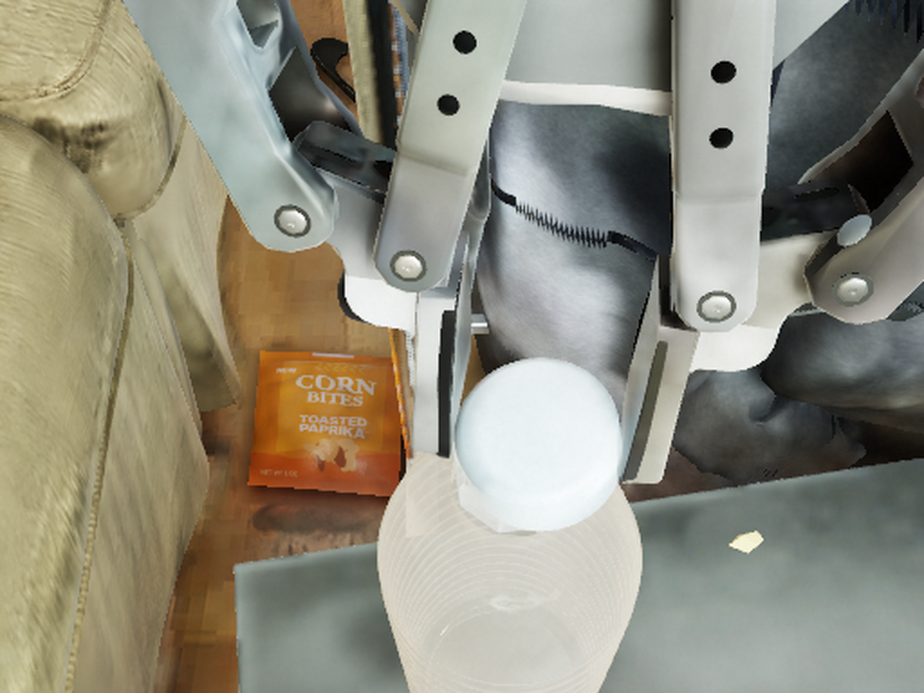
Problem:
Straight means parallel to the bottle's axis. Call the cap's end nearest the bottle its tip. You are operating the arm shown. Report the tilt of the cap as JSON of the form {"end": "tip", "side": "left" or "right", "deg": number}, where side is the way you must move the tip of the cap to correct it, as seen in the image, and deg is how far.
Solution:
{"end": "tip", "side": "left", "deg": 11.4}
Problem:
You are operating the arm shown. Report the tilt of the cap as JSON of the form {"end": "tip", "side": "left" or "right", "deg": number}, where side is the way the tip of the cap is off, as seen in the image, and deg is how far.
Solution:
{"end": "tip", "side": "right", "deg": 11.4}
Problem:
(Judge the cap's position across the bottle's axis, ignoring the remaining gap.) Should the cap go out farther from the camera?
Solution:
Yes
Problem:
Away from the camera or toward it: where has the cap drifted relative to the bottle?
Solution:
Toward it
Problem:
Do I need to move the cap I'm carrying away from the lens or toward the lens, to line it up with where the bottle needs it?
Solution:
I need to move it away from the lens.
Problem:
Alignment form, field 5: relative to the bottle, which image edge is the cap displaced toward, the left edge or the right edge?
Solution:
Right edge
